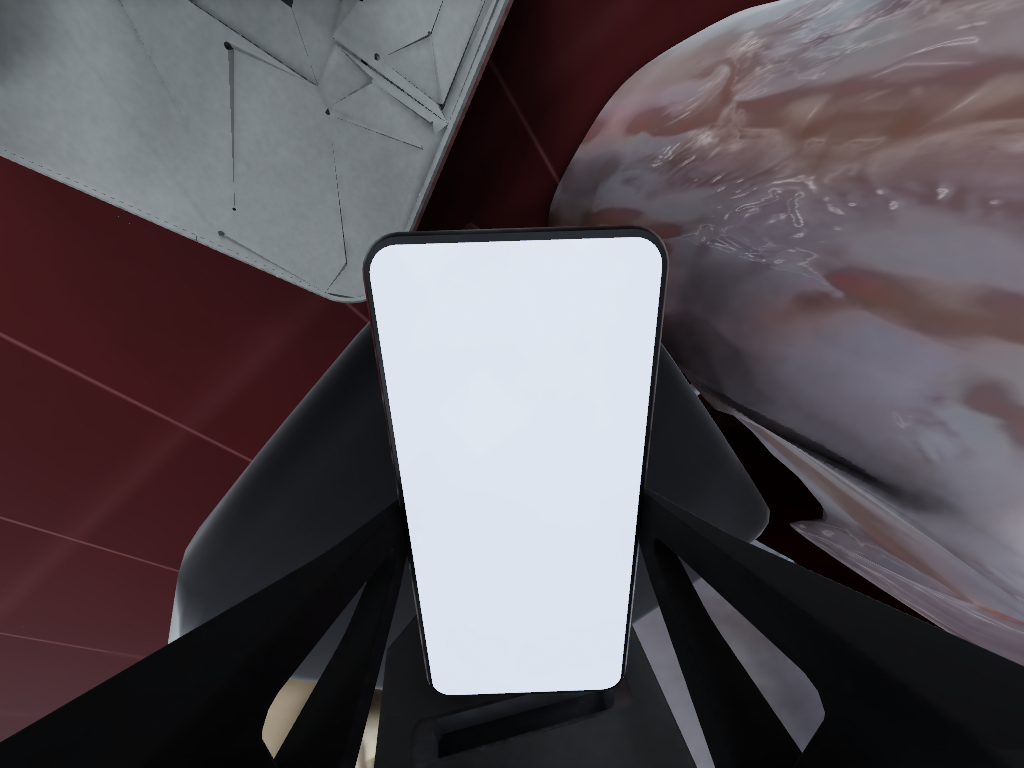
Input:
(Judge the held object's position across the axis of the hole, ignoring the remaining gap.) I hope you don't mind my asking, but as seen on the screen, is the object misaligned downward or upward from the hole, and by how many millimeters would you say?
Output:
Upward, 2 mm
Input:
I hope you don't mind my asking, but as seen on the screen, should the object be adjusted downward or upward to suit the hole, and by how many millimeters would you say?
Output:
Downward, 2 mm
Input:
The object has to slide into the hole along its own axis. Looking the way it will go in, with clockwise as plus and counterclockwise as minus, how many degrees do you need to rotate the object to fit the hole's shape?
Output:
-10.2°
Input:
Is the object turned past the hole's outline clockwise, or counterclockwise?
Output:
clockwise
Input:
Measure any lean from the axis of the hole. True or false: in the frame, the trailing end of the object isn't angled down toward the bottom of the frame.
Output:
True
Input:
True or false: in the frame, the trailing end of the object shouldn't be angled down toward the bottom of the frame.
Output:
False
